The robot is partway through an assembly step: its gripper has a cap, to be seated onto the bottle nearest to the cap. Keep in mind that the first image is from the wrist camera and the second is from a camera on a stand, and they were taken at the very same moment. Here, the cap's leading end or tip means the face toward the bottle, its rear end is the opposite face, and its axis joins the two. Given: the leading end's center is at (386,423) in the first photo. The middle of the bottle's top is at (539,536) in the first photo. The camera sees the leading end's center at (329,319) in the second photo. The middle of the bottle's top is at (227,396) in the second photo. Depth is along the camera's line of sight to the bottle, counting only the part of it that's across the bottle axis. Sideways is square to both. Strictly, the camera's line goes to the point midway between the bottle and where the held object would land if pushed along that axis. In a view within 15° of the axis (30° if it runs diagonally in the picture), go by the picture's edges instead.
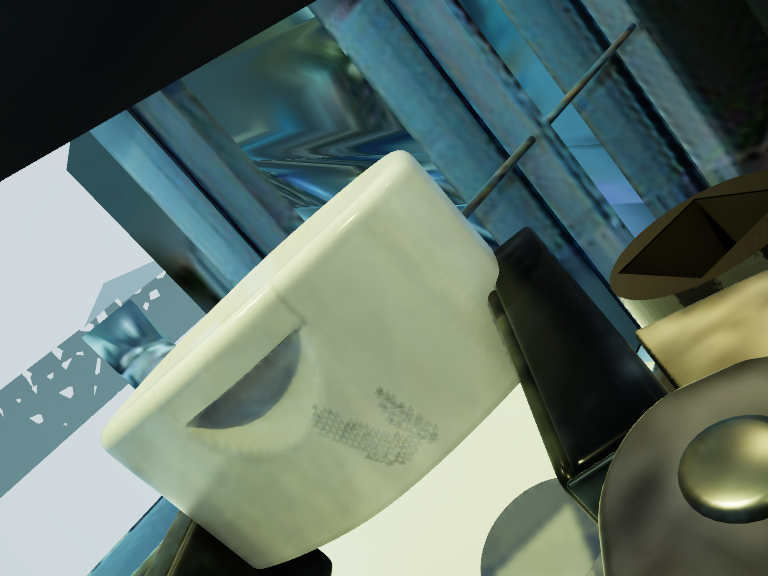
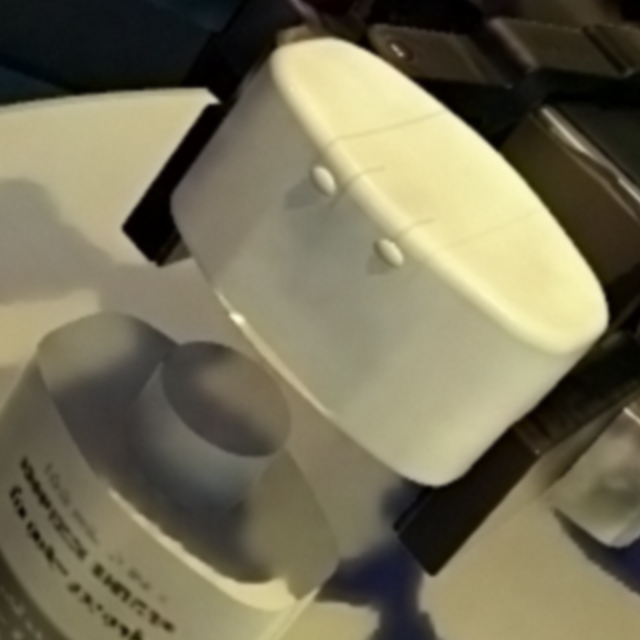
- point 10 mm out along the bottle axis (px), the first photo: (486,480)
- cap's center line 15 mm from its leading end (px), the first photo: (298,339)
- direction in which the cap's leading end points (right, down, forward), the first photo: [0.67, 0.70, 0.24]
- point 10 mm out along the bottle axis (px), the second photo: (265,342)
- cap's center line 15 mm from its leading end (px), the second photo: (402,228)
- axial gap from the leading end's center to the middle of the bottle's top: 22 mm
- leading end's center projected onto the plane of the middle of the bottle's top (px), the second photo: (241,440)
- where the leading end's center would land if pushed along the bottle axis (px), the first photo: (497,541)
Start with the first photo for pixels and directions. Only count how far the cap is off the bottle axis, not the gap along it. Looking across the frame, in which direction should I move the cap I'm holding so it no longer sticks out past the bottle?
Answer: To the right.
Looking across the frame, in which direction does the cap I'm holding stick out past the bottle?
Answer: To the left.
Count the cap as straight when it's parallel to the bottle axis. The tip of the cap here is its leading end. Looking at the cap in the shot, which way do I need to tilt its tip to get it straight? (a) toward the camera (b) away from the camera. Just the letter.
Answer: a
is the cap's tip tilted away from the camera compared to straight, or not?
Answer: yes
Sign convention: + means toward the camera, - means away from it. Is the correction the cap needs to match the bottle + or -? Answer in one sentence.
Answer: The correction is +.
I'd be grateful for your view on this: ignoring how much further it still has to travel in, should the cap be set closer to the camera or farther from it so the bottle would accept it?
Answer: closer
